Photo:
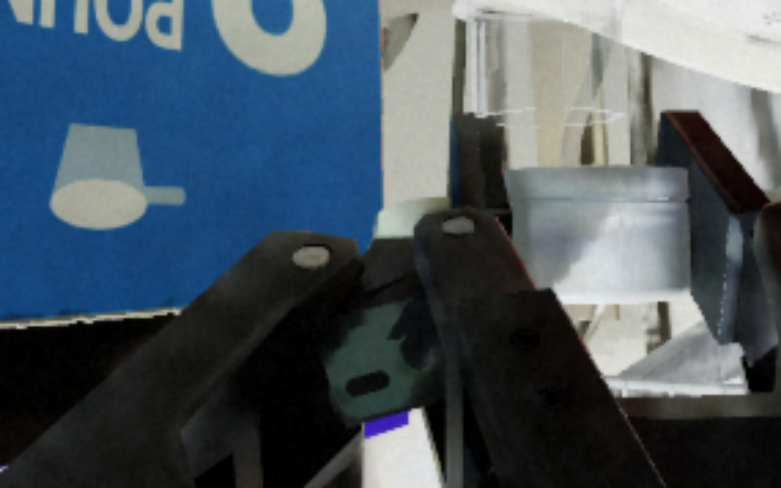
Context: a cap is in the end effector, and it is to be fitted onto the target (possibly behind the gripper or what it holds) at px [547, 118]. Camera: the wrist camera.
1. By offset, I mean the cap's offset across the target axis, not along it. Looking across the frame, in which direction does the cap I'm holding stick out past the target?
To the right.
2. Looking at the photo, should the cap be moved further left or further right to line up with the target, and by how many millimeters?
Further left, 6.5 mm
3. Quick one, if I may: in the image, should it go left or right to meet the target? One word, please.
left
